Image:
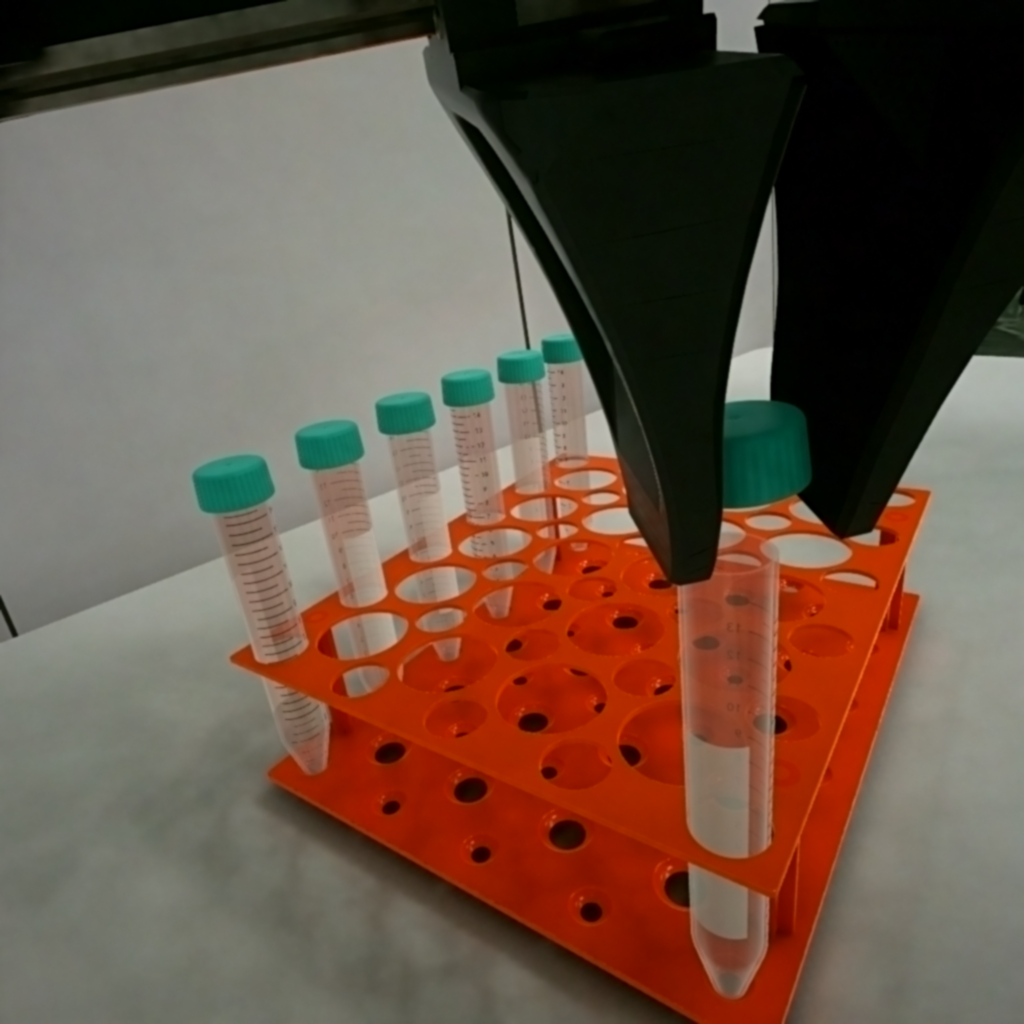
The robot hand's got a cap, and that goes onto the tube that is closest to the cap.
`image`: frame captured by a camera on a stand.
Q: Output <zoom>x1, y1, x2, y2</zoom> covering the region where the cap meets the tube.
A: <zoom>580, 390, 890, 700</zoom>
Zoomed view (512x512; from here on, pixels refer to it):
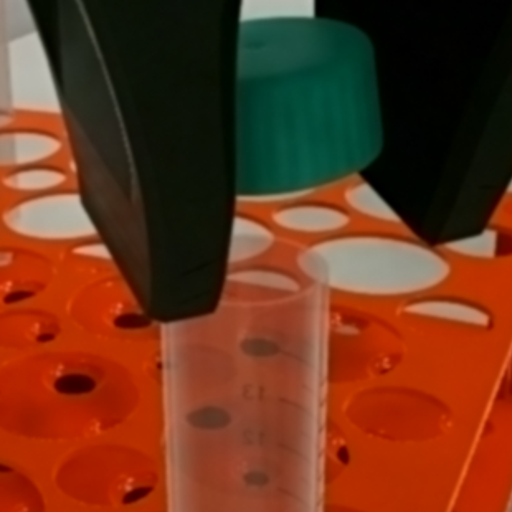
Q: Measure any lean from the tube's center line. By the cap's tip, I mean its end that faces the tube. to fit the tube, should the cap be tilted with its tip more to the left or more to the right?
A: left
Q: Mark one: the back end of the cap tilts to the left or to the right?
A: left
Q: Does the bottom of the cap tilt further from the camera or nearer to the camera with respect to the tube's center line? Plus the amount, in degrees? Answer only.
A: further, 1 deg
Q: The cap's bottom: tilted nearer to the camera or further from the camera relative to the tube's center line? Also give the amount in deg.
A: further, 1 deg
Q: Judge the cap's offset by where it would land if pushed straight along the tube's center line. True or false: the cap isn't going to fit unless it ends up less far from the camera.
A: False
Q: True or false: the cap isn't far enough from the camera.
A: True
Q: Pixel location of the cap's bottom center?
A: (264, 151)
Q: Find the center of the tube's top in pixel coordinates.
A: (242, 267)
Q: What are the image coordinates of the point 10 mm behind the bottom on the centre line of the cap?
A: (256, 53)
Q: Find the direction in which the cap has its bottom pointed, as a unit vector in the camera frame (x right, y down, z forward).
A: [0.20, 0.90, 0.38]
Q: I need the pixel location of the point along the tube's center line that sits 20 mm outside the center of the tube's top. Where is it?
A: (242, 82)
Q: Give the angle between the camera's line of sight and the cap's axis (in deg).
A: 67 deg
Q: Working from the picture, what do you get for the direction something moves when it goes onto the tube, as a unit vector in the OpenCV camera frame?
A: [0.12, 0.92, 0.39]
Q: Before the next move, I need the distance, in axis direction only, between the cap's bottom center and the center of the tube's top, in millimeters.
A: 13.5 mm
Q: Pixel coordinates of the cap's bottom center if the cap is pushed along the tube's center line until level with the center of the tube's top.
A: (263, 275)
